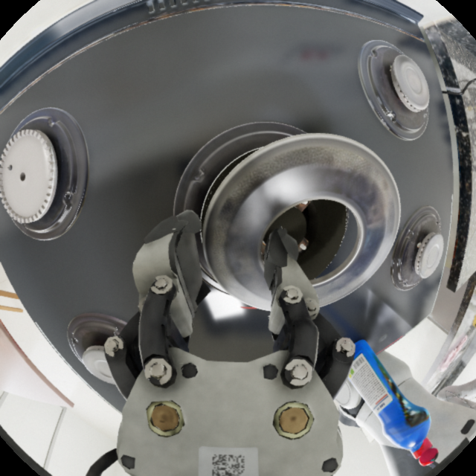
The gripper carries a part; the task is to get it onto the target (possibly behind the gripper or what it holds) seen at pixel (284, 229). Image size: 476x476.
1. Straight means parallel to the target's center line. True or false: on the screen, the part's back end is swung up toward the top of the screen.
False
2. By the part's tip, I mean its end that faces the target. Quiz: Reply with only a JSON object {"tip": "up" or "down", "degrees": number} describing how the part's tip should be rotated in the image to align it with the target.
{"tip": "down", "degrees": 16}
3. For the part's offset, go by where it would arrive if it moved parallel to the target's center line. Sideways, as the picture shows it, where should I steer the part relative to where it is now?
Further left
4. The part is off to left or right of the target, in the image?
Right
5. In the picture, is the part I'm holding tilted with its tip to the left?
No
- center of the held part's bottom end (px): (311, 244)
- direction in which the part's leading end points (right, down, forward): [-0.02, -0.56, 0.83]
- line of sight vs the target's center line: 26°
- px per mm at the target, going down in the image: 1.2
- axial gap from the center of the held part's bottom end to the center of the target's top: 42.9 mm
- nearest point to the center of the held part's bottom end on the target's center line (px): (308, 247)
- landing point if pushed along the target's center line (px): (287, 226)
